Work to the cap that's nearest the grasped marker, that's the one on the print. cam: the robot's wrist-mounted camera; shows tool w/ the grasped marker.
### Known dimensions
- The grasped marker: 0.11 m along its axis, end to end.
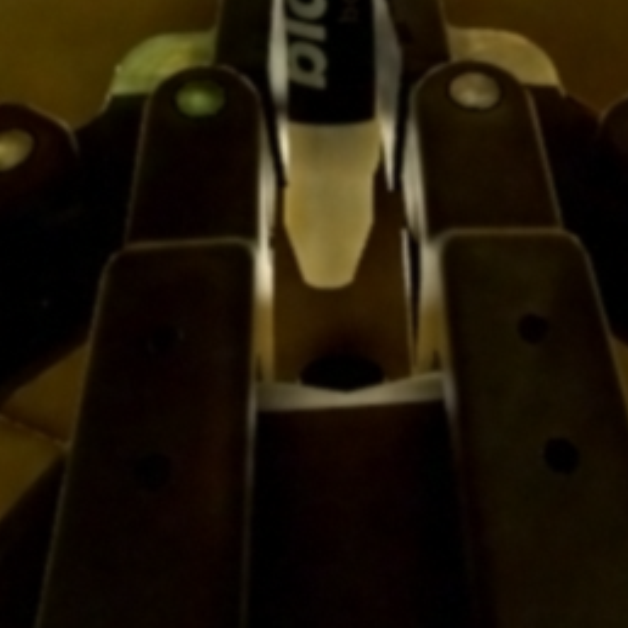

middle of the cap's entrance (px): (342, 377)
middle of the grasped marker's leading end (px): (328, 277)
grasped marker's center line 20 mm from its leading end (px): (328, 163)
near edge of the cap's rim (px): (342, 402)
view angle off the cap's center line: 58.9 degrees
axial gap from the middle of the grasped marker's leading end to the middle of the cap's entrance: 20 mm
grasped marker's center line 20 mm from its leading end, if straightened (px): (328, 162)
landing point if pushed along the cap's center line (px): (328, 383)
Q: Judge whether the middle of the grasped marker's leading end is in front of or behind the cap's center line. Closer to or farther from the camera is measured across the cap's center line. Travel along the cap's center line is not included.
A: in front
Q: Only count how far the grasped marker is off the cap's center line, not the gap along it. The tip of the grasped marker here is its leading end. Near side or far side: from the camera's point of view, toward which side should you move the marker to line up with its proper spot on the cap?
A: Far side
